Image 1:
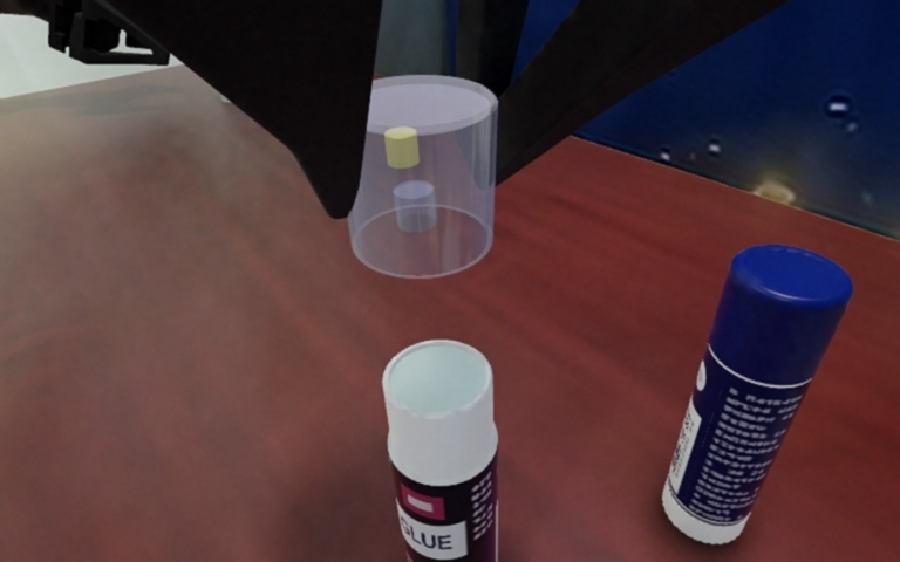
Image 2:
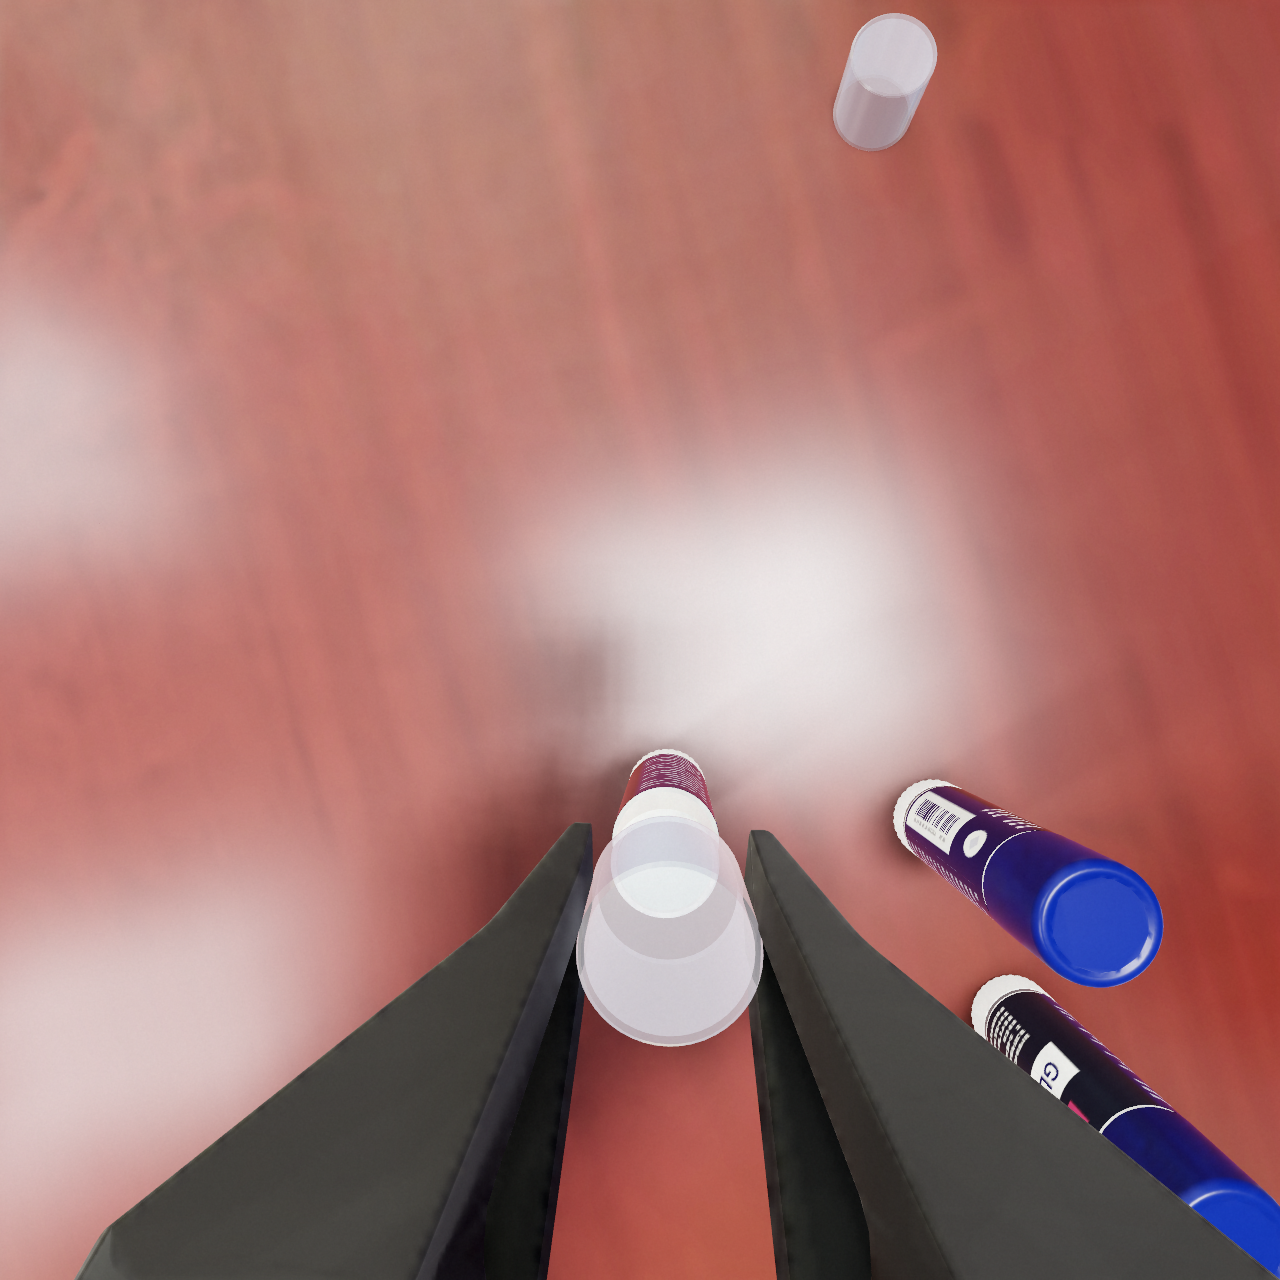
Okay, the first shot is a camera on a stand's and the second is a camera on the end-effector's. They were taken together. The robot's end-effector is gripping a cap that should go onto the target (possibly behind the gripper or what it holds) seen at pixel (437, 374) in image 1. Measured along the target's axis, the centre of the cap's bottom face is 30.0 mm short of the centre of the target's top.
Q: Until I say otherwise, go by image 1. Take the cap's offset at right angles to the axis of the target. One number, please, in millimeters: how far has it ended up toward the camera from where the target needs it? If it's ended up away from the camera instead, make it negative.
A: -4.0 mm
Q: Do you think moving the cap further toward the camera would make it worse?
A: No
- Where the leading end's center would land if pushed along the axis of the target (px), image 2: (668, 844)
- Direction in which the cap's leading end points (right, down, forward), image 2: [0.02, -0.02, 1.00]
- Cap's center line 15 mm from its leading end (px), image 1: (418, 158)
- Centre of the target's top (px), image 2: (664, 864)
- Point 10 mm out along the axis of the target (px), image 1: (434, 337)
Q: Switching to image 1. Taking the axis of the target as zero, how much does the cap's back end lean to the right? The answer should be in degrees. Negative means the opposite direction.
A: 2
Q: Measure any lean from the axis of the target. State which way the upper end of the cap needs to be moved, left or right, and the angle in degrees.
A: Left, 2 degrees
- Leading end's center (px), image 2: (667, 890)
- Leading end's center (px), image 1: (422, 237)
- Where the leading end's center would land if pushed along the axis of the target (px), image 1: (433, 361)
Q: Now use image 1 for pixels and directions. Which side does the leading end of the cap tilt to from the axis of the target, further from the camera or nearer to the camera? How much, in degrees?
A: 2° further
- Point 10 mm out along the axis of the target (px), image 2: (664, 878)
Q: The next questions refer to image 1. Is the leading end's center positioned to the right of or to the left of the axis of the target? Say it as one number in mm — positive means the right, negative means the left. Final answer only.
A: -0.6
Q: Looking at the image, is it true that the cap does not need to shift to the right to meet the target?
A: No
